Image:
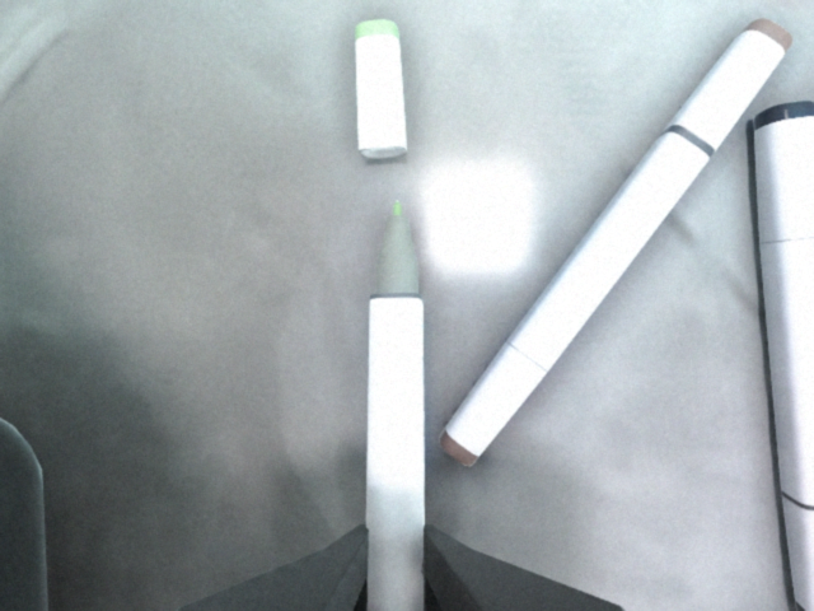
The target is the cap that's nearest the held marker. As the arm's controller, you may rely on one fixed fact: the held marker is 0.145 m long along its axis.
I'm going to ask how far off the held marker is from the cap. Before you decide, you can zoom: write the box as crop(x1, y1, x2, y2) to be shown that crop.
crop(250, 40, 510, 300)
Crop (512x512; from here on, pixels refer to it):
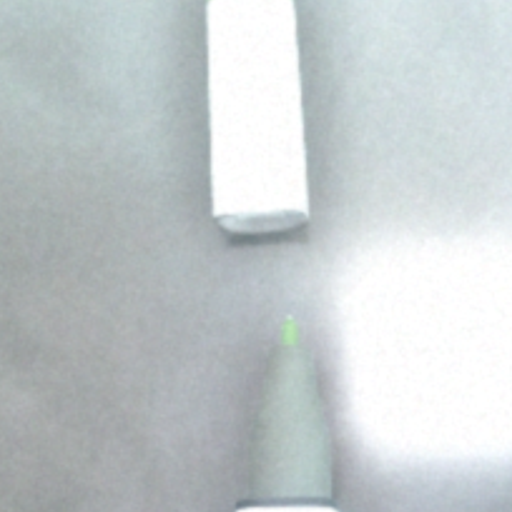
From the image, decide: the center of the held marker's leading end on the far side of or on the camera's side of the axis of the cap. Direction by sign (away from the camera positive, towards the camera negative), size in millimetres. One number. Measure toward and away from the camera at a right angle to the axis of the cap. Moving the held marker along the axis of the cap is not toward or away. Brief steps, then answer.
Leading end at (290, 314), cap at (262, 223)
Gap along the axis ≈ 15.9 mm
Pushed straight in, it lands at (284, 205)
Its miss has a component of 16.8 px towards the camera
Scale that way ≈ 1.63 px/mm
Offset = 16.8 / 1.63 = 10.3 mm
Final answer: -10.3
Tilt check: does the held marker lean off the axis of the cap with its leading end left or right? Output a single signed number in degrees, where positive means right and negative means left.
3
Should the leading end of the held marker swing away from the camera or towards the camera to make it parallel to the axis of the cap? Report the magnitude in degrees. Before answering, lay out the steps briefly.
If it were straight, the held marker would be seen about 82° from end-on
It's seen about 66° from end-on
Its rear end leans 82 - 66 = 16° towards the camera, so its leading end points away from the camera
Final answer: 16° towards
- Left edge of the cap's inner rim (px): (221, 225)
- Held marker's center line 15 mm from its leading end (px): (289, 411)
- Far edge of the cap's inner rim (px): (263, 232)
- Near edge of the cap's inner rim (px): (261, 213)
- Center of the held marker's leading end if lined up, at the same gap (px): (267, 325)
